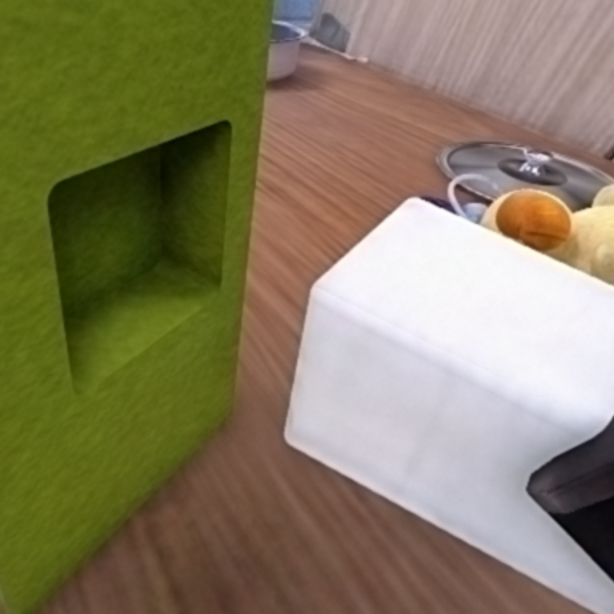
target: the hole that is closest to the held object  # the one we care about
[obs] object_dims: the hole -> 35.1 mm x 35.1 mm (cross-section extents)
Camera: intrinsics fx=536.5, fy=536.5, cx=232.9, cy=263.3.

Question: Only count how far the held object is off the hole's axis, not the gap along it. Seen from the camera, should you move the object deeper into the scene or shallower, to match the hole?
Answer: Shallower
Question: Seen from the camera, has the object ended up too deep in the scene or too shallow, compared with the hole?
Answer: Too deep
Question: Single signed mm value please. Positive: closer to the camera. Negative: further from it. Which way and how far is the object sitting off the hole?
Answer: -21.9
